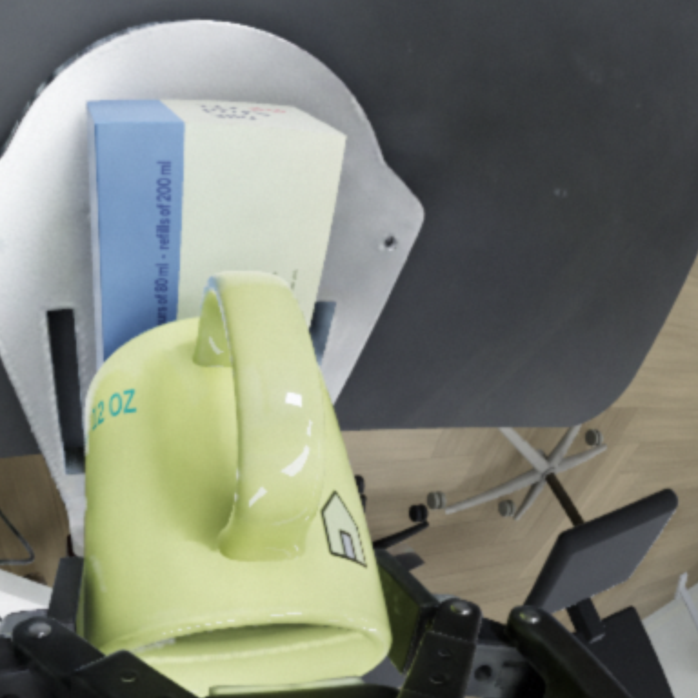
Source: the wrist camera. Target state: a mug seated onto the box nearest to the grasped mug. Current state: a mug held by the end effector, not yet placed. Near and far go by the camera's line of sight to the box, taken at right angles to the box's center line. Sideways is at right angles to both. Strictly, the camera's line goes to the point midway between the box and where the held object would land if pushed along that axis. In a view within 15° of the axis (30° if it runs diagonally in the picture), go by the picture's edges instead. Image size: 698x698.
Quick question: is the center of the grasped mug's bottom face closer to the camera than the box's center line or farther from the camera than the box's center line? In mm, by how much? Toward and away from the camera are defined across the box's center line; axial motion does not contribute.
closer, 4 mm
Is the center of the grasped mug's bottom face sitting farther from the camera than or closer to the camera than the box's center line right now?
closer
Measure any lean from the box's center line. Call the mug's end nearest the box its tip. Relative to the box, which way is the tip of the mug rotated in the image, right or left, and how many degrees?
Right, 7 degrees
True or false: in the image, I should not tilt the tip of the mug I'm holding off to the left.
False
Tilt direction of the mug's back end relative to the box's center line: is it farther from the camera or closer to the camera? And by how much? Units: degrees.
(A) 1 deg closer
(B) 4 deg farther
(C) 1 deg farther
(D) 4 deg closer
B
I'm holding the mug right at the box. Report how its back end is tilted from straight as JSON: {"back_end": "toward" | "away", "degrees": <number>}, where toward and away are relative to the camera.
{"back_end": "away", "degrees": 4}
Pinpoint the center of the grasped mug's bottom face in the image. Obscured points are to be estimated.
[206, 410]
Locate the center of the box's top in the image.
[202, 403]
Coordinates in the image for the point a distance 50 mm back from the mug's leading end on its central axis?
[223, 530]
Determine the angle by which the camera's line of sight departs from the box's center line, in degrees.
42 deg
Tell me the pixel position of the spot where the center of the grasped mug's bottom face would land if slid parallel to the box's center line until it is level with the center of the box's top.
[202, 396]
